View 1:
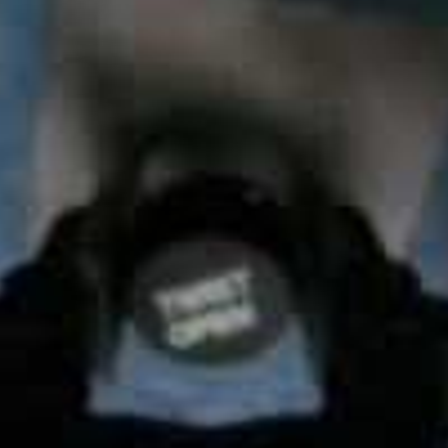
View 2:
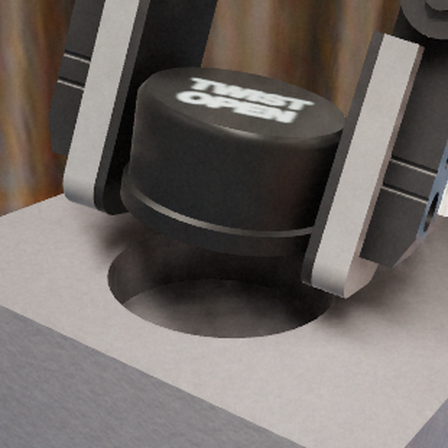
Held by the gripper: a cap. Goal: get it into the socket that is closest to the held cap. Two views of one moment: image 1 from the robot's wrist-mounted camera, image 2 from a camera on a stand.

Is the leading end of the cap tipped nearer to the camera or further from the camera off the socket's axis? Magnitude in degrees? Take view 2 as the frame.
1° nearer

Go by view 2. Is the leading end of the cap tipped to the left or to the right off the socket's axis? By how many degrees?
5° left

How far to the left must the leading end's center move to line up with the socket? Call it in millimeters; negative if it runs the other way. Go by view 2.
+0.2

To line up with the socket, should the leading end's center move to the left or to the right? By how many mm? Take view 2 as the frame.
0.2 mm left
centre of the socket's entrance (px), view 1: x=216, y=202
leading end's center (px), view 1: x=212, y=243
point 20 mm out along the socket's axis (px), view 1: x=208, y=270
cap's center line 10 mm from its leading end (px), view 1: x=212, y=278
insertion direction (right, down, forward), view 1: [0.09, -0.43, 0.90]
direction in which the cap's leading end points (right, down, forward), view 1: [0.01, -0.38, 0.92]
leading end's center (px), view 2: x=232, y=206
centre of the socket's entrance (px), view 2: x=225, y=277
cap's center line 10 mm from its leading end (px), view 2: x=243, y=145
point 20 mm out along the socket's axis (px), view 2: x=234, y=160
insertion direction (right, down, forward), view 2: [-0.16, 0.90, 0.40]
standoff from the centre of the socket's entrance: 12.6 mm
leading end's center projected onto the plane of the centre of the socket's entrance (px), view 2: x=226, y=278
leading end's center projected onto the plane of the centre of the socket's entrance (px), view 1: x=217, y=203
